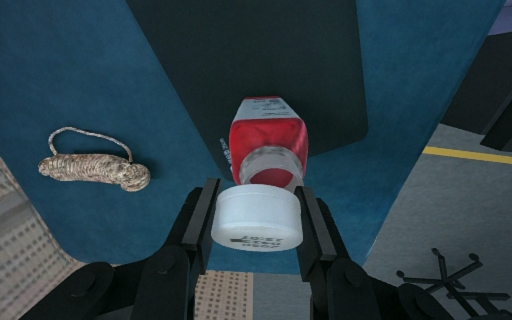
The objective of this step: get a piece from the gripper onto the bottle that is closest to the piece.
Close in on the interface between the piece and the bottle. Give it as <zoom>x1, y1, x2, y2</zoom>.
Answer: <zoom>150, 90, 330, 270</zoom>
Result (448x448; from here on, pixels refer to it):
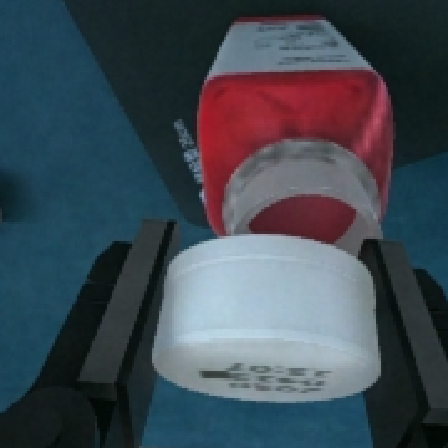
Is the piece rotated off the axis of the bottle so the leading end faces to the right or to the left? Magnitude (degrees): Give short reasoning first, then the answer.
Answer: Leading end at (268, 286)
10 mm back along its center line: (266, 337)
If it were straight, that would be at (269, 324)
The difference has a component of 4.2 px to the left
At about 5.54 px/mm, that's 4.2 / 5.54 = 0.8 mm
Its tail end leans asin(0.8 / 10) = 5° that way, so its leading end points to the right
=> Right, 5°
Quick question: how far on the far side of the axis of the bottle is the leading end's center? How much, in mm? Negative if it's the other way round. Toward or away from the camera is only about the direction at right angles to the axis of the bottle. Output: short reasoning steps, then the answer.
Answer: Leading end at (268, 286), bottle at (306, 254)
Gap along the axis ≈ 10.9 mm
Pushed straight on, it lands at (268, 252)
Its miss has a component of 3.7 px nearer to the camera
Scale that way ≈ 3.67 px/mm
Offset = 3.7 / 3.67 = 1.0 mm
=> -1.0
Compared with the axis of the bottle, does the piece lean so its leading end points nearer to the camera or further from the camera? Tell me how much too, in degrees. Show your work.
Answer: If it were straight, the piece would be seen about 41° from end-on
It's seen about 66° from end-on
Its tail end leans 66 - 41 = 25° further from the camera, so its leading end points nearer to the camera
=> Nearer, 25°
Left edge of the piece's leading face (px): (169, 285)
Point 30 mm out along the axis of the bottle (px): (322, 370)
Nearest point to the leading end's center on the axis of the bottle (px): (311, 287)
